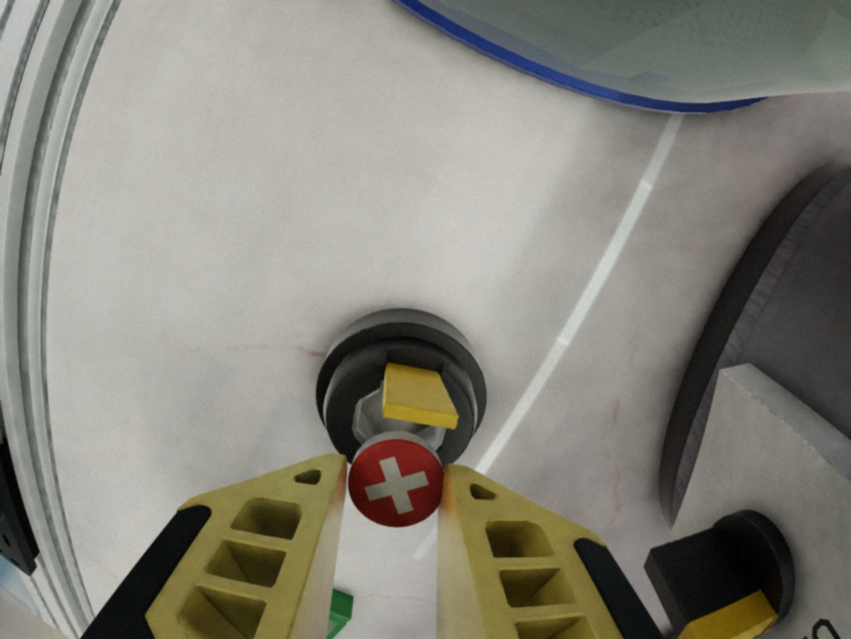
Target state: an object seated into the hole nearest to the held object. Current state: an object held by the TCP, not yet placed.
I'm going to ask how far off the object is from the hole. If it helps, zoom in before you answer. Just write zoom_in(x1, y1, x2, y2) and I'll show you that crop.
zoom_in(200, 310, 440, 550)
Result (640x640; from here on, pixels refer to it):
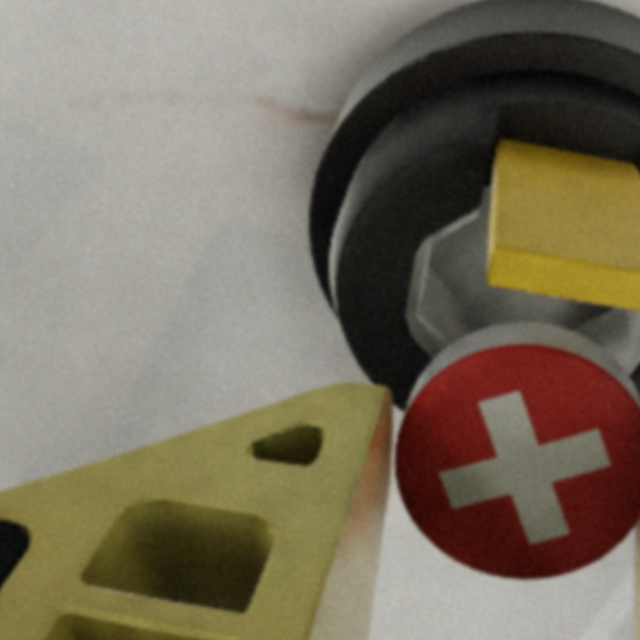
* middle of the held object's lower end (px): (525, 435)
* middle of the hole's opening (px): (530, 324)
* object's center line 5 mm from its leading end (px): (524, 456)
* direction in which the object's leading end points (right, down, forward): [-0.06, -0.01, 1.00]
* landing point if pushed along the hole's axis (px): (530, 324)
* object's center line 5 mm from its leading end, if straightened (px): (523, 472)
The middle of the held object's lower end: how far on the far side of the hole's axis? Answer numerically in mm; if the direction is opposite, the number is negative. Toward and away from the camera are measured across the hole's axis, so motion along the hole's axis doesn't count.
0.0
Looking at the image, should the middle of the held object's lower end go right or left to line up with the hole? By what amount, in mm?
0.0 mm
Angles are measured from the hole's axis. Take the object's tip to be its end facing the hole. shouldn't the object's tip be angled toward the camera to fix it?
yes
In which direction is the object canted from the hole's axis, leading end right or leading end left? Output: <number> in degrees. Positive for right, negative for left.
-1
